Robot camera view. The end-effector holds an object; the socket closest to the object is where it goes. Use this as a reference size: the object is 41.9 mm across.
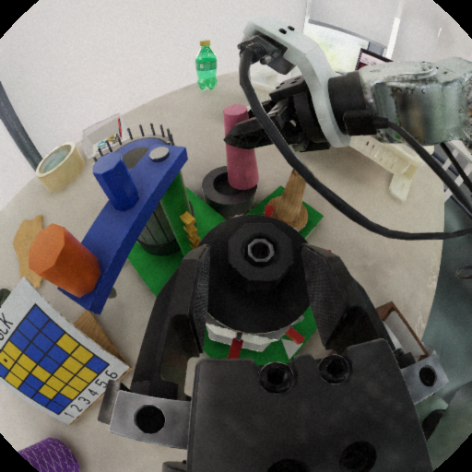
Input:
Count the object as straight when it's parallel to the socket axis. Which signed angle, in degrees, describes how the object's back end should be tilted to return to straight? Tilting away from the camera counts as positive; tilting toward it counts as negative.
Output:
+3°

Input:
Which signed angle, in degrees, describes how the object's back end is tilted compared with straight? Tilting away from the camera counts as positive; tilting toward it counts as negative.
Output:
-3°

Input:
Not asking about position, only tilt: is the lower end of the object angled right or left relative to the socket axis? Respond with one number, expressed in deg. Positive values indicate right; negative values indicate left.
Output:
7

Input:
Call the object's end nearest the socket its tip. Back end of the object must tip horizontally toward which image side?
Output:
Right
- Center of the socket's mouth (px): (229, 183)
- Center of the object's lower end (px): (243, 178)
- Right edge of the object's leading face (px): (259, 177)
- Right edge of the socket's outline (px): (246, 183)
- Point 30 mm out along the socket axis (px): (229, 166)
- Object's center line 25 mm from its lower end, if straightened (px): (244, 163)
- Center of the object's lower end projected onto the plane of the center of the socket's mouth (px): (243, 181)
